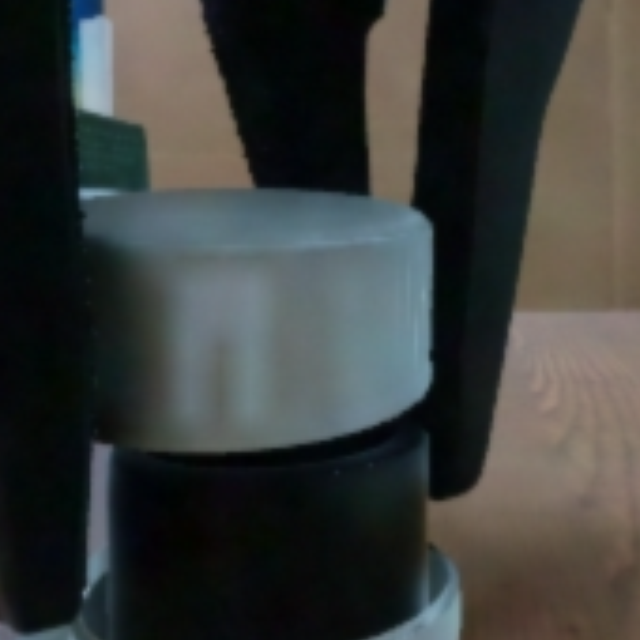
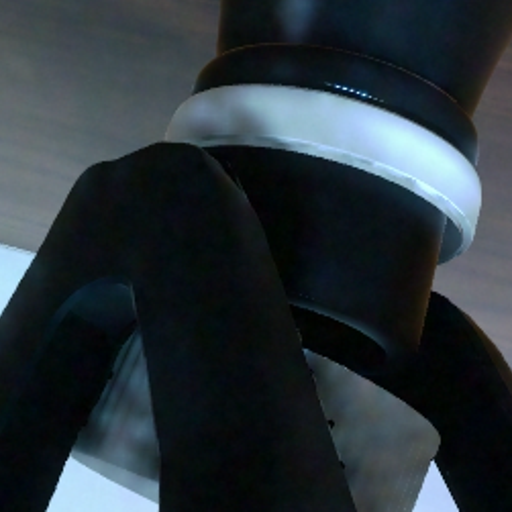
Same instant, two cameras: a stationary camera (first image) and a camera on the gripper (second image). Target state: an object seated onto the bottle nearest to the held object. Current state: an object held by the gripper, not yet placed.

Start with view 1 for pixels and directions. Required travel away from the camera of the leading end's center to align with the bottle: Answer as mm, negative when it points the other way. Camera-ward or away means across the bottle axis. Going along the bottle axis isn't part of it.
-1.1
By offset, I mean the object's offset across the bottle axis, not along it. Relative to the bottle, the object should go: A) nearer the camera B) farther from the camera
A
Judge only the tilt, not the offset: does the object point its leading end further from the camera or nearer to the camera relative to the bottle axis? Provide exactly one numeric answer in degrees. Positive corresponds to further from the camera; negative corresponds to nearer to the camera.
8
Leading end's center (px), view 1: (241, 378)
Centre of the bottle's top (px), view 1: (274, 433)
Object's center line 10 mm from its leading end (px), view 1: (241, 257)
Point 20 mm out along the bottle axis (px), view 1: (272, 186)
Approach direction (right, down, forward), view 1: [0.00, 1.00, 0.03]
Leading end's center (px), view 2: (273, 372)
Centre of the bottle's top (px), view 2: (278, 330)
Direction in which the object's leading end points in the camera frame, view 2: [0.41, -0.87, 0.28]
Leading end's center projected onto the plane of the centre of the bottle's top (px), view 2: (285, 325)
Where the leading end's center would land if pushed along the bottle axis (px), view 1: (242, 431)
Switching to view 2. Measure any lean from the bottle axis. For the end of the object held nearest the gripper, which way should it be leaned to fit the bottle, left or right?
right
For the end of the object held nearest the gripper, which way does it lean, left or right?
left
